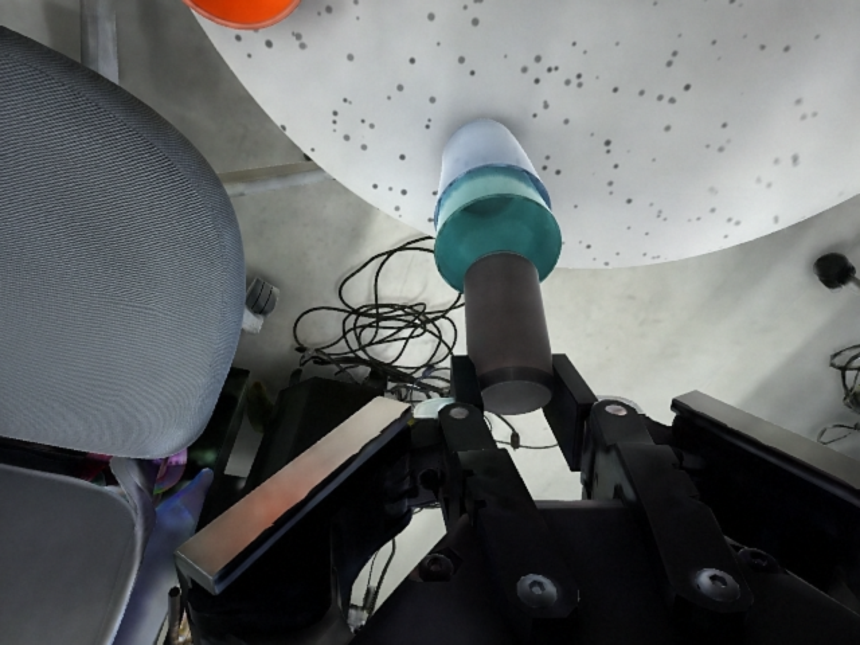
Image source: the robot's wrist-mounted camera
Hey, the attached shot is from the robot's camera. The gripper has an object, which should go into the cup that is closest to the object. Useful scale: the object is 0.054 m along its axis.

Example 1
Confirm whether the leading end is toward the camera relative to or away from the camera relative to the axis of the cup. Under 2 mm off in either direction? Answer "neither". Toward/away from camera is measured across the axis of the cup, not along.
Away

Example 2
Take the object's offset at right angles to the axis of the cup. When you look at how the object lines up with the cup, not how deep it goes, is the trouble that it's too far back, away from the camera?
Yes

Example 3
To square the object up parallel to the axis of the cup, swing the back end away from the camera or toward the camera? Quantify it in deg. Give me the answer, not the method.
Toward, 12°

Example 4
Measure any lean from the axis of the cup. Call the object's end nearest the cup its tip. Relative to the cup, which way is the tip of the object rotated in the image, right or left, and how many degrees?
Right, 3 degrees

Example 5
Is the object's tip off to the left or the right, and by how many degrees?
The right, 3°

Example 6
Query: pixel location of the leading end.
(499, 272)

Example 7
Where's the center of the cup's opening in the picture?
(497, 251)

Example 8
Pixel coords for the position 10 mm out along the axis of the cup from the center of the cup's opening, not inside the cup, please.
(500, 266)

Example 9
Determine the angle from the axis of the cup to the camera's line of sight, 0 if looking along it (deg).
33°

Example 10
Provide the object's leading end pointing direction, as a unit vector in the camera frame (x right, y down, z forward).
[0.00, -0.80, 0.60]

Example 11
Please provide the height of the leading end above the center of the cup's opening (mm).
4.4 mm

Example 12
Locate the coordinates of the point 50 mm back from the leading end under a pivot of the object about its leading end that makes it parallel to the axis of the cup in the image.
(517, 366)

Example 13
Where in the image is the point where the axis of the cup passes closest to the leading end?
(498, 257)
